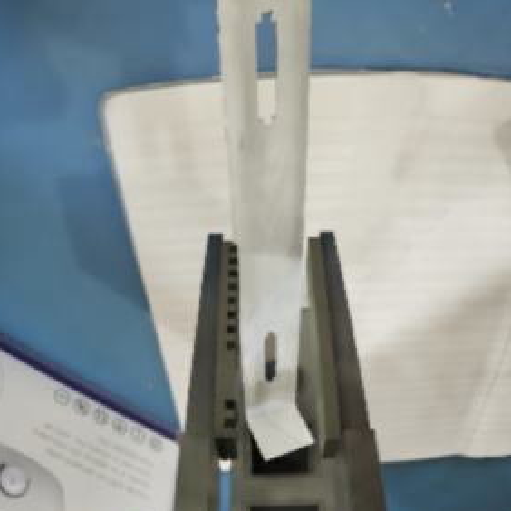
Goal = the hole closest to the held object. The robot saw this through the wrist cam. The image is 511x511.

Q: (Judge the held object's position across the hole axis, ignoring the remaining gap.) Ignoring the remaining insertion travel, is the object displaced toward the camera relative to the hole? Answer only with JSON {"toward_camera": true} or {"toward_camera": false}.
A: {"toward_camera": false}
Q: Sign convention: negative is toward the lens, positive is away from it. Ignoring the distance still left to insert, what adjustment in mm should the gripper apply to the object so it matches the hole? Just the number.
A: -2.7
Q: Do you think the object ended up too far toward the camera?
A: No
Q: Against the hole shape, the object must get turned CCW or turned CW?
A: CW
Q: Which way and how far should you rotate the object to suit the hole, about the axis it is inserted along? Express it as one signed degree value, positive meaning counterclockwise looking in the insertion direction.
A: -21.0°
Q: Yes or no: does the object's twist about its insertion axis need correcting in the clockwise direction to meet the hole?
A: Yes
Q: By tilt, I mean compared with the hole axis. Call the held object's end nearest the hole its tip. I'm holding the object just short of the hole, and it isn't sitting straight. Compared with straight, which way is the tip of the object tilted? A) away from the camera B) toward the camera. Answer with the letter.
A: A
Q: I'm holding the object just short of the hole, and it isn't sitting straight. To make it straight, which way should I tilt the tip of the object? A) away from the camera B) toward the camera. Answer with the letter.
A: B
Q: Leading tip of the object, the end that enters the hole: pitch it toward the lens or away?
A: Toward the lens
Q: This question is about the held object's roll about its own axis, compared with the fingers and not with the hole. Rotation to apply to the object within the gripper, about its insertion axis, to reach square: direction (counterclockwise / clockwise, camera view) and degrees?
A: clockwise, 21.5°
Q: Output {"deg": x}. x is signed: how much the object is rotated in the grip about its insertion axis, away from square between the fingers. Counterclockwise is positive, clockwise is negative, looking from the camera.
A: {"deg": 21.5}
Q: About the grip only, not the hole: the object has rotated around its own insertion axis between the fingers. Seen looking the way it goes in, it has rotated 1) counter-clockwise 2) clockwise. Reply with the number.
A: 1
